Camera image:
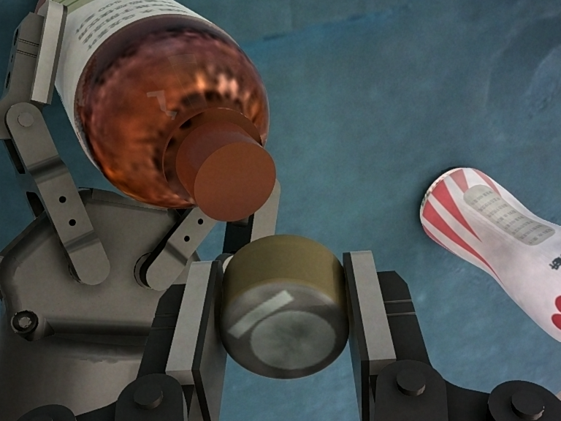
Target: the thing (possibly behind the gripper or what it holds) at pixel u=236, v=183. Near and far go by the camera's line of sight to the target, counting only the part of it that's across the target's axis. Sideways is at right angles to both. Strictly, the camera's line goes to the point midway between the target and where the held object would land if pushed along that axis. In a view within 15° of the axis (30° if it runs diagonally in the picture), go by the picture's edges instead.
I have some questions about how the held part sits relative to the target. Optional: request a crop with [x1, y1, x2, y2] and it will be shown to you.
[90, 90, 400, 400]
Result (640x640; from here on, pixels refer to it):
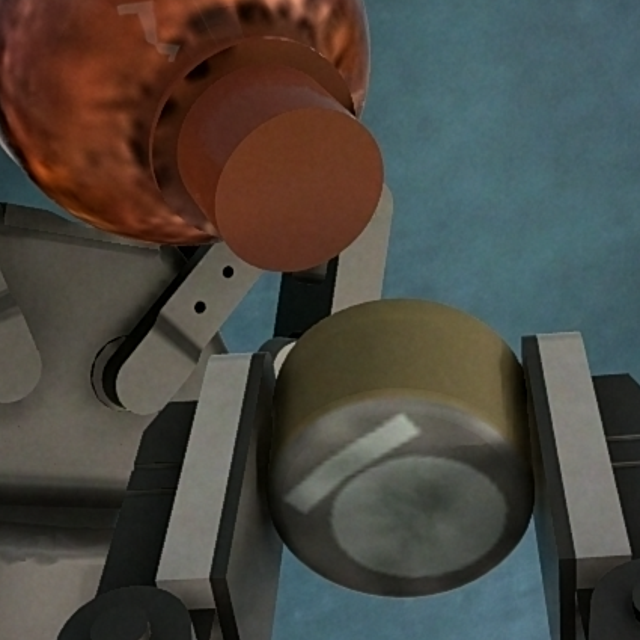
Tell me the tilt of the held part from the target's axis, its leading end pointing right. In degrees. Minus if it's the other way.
+22
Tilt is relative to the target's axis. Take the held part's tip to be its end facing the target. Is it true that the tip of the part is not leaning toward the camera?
Yes
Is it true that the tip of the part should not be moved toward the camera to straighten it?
No
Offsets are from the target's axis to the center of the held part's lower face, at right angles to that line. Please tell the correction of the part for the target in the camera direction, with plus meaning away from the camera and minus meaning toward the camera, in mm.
-9.3 mm
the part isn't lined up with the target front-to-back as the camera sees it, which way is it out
back, away from the camera
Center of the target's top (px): (301, 192)
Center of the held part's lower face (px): (401, 404)
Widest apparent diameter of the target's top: 182 px
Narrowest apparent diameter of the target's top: 149 px
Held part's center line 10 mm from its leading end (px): (400, 459)
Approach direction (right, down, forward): [-0.44, -0.47, 0.77]
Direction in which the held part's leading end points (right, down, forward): [0.02, -0.50, 0.86]
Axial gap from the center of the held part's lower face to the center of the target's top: 3.42 cm
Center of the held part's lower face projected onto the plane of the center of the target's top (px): (295, 267)
